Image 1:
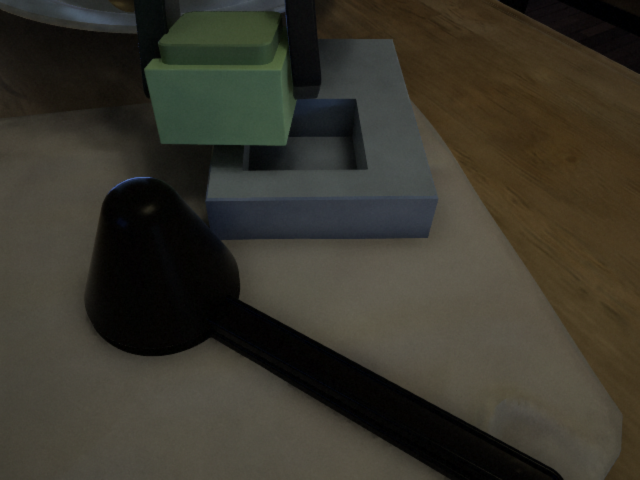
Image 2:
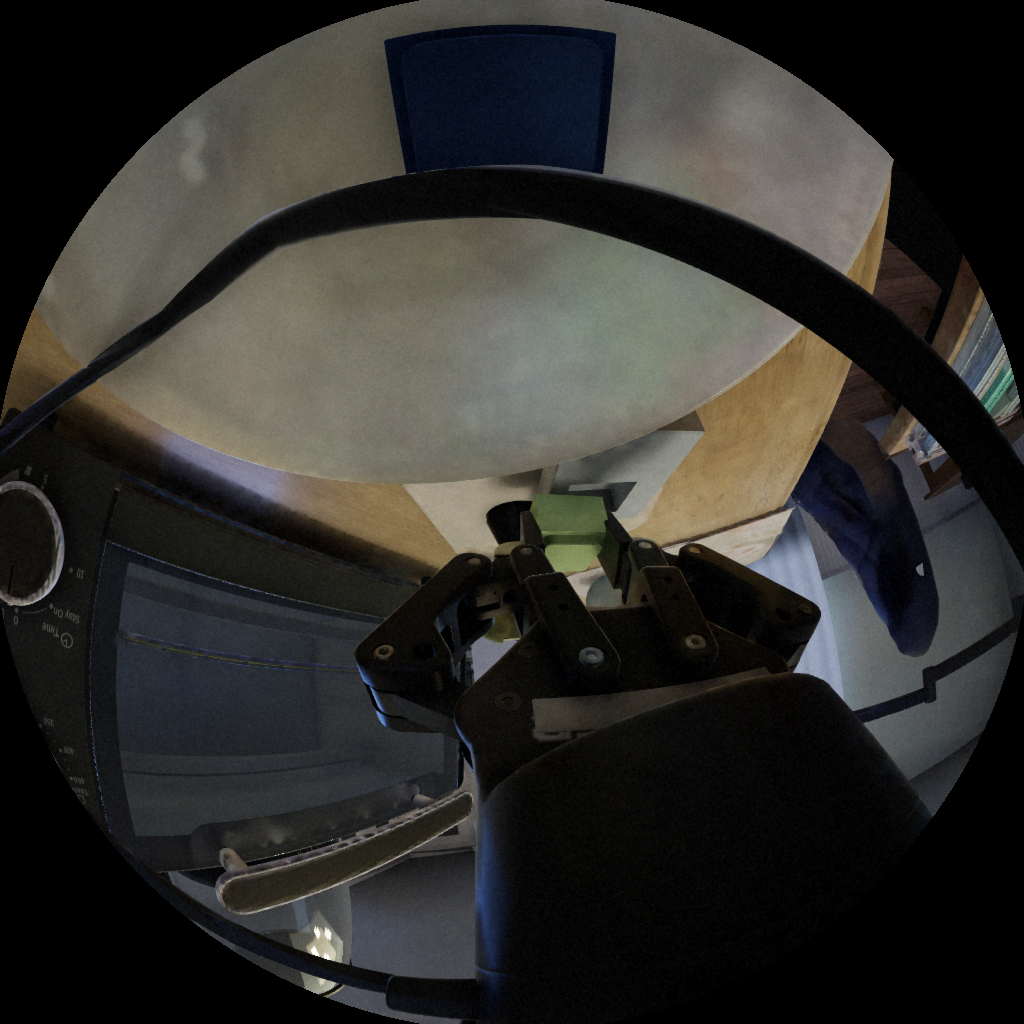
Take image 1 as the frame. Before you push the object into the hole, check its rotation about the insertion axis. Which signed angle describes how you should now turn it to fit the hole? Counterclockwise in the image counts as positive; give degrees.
+7°

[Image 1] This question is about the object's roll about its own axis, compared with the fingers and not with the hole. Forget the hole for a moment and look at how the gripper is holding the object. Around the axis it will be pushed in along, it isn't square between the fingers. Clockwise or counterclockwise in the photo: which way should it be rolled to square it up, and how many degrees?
counterclockwise, 8 degrees

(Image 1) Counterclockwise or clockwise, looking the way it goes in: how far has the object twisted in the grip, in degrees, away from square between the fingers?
clockwise, 8 degrees

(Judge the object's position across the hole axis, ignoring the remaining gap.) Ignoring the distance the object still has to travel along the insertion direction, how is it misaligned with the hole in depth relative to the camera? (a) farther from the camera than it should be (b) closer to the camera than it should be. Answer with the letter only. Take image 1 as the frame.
b

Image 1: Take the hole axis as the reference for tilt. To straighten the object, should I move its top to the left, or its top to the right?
Top to the right

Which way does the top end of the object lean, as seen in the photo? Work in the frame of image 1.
Left

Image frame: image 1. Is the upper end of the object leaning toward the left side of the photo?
Yes

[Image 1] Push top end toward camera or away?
toward

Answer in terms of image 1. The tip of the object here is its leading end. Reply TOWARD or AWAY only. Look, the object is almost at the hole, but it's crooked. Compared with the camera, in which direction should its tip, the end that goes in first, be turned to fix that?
AWAY

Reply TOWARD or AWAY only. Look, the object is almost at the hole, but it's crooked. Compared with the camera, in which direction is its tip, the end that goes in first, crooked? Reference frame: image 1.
TOWARD

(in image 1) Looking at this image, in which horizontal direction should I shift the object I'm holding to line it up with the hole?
To the right.
